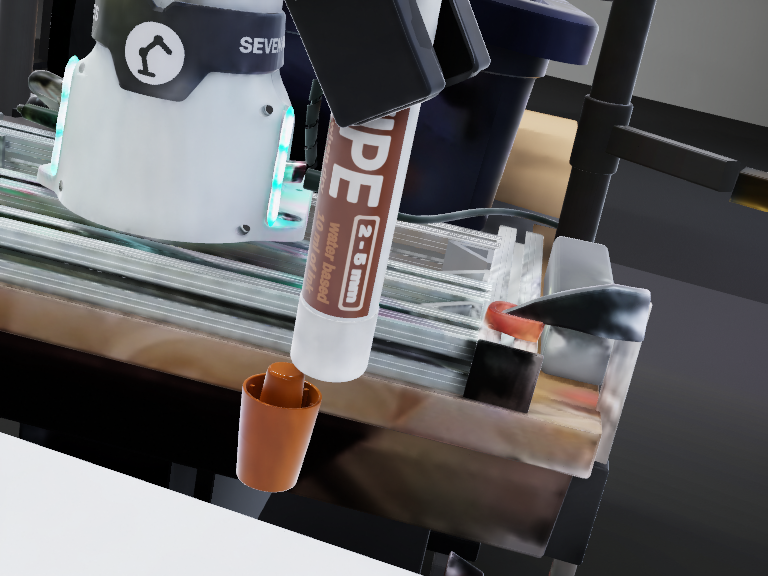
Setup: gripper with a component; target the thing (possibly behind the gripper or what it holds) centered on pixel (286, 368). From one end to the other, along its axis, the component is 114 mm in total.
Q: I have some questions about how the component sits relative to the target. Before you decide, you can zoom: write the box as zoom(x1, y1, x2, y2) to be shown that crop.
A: zoom(210, 220, 400, 410)
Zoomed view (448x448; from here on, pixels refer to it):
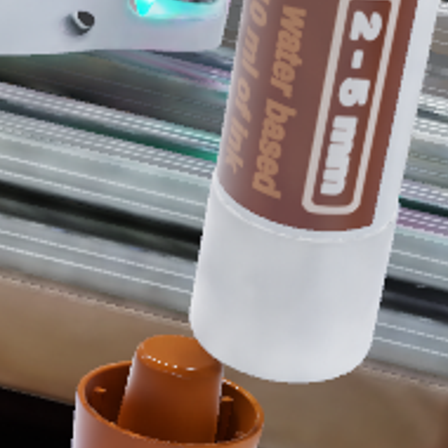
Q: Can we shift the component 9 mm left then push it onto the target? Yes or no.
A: No. Tilt the component's rear end 11° to the far side, pivoting on its lower end. Then make that move, and slide it straight on.
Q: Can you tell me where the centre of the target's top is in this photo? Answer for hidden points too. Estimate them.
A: [181, 351]
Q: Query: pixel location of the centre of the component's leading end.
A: [280, 329]
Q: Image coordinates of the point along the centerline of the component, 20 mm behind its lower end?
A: [312, 155]
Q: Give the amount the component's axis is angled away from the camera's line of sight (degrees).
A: 56°
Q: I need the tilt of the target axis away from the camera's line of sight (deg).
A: 66°
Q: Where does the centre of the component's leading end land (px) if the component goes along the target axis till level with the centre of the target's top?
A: [272, 369]
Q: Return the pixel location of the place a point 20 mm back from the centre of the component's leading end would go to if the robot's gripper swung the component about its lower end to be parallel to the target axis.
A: [318, 139]
